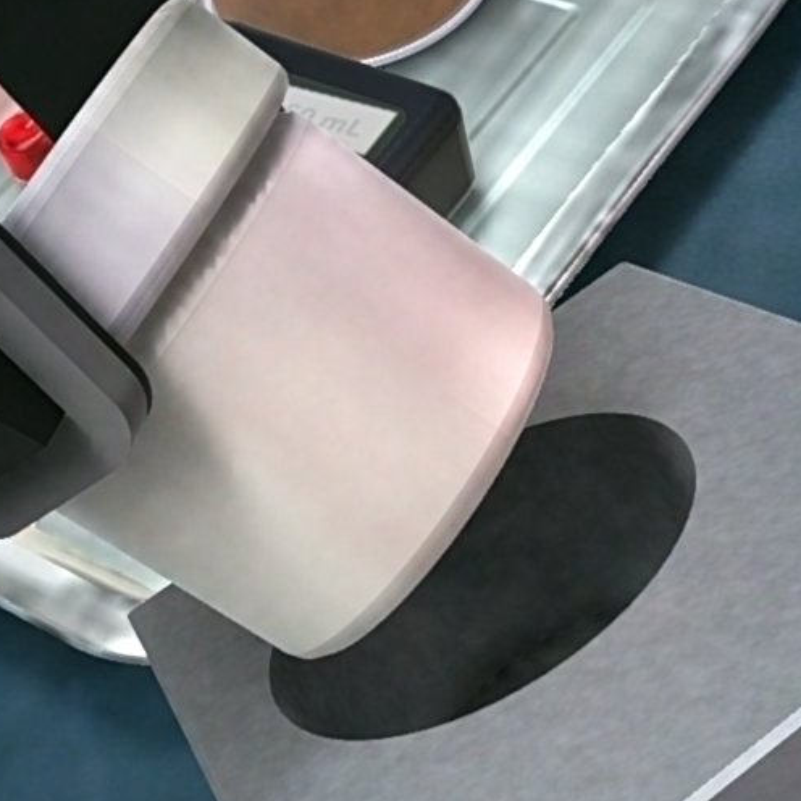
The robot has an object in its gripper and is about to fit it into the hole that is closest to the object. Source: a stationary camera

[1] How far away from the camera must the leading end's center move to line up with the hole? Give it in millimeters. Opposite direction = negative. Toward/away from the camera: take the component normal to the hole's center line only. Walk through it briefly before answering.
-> Leading end at [427, 480], hole at [476, 562]
Gap along the axis ≈ 10.2 mm
Pushed straight in, it lands at [472, 549]
Its miss has a component of 12.6 px away from the camera
Scale that way ≈ 4.25 px/mm
Offset = 12.6 / 4.25 = 3.0 mm
Answer: -3.0
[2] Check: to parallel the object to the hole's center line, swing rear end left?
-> No
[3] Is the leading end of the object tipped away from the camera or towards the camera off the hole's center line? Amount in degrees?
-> Towards, 9°
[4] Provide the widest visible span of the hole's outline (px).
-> 486 px
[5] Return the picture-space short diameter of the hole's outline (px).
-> 231 px
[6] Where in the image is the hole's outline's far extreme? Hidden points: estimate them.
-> [421, 477]
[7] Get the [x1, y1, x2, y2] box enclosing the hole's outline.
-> [269, 413, 695, 740]
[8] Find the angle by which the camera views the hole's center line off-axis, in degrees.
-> 62°
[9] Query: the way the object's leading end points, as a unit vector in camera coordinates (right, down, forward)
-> [0.78, 0.54, 0.32]
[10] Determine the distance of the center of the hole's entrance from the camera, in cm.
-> 17.3 cm
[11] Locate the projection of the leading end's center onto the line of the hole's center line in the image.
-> [430, 491]
